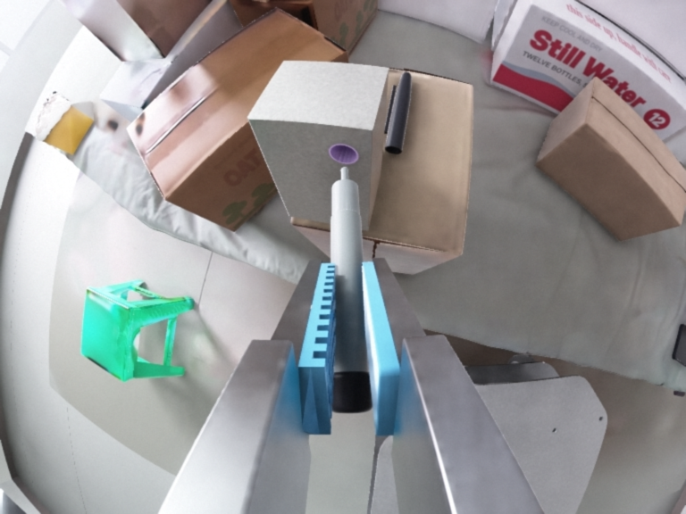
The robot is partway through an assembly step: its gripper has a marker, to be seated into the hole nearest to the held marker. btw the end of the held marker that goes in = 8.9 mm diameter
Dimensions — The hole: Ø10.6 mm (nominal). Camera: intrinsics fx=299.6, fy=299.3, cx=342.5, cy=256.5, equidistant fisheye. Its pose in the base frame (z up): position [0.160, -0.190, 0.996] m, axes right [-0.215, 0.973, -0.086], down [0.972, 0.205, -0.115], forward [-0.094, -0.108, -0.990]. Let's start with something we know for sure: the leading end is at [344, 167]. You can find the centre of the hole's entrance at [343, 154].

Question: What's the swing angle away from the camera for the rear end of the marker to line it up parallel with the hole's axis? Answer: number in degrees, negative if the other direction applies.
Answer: 8.5
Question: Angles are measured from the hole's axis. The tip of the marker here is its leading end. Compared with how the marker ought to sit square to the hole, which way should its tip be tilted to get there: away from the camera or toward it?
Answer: Toward it
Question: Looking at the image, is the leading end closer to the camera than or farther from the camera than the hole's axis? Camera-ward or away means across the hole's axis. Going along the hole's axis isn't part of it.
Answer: Closer
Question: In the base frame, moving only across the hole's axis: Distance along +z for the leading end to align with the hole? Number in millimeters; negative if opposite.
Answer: -3.8
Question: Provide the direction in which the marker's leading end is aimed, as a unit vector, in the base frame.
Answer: [-0.91, -0.25, -0.33]
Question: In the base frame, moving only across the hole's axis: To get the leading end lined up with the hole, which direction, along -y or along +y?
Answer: -y
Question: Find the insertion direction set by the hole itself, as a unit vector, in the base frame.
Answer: [-0.97, 0.00, -0.25]
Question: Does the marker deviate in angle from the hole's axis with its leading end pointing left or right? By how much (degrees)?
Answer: 13.0° left
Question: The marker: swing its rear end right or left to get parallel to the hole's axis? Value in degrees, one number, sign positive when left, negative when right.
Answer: 13.0
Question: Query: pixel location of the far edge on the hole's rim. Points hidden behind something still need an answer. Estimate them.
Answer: [341, 162]
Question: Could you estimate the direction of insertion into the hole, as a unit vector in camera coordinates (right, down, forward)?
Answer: [0.23, -0.91, 0.34]
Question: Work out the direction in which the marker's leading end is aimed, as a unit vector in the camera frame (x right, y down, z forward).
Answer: [-0.02, -0.90, 0.44]
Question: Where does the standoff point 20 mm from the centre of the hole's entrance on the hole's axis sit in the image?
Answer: [330, 195]
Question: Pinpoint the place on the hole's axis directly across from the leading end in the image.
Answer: [337, 173]
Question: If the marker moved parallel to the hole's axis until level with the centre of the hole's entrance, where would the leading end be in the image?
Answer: [350, 148]
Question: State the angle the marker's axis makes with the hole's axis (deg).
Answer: 15.5
